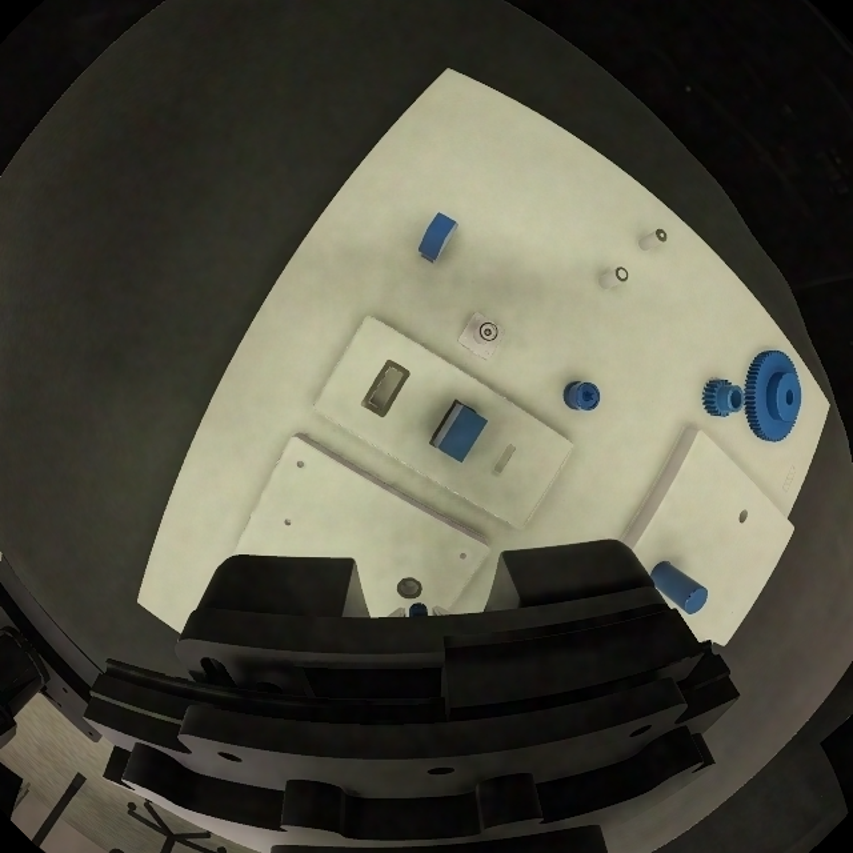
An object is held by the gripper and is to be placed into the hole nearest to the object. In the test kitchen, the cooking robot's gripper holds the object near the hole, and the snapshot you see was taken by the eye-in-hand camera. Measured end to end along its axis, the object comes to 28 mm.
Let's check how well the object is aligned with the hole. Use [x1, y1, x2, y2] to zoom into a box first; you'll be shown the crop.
[330, 530, 470, 670]
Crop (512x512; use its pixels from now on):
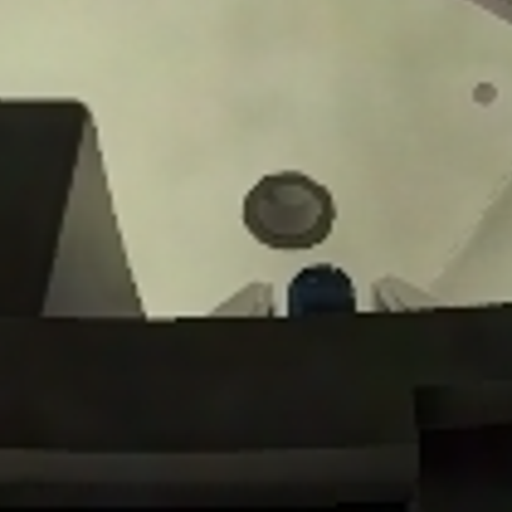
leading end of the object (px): (320, 291)
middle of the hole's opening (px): (288, 212)
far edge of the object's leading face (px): (322, 320)
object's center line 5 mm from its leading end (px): (322, 309)
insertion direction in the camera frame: [-0.06, -0.10, 0.99]
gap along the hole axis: 22.0 mm
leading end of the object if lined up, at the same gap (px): (292, 296)
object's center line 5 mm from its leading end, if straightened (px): (322, 312)
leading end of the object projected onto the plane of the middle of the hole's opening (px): (314, 208)
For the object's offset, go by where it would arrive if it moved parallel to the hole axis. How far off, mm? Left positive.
-3.5 mm
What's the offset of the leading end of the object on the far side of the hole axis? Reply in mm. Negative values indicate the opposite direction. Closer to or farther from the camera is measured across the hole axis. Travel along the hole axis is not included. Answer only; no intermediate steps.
-0.5
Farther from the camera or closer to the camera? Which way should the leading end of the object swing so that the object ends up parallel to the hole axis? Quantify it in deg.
Unclear from this view: probably between 15° closer and 16° farther. I'd look again from closer, or from another side.
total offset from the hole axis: 3.6 mm
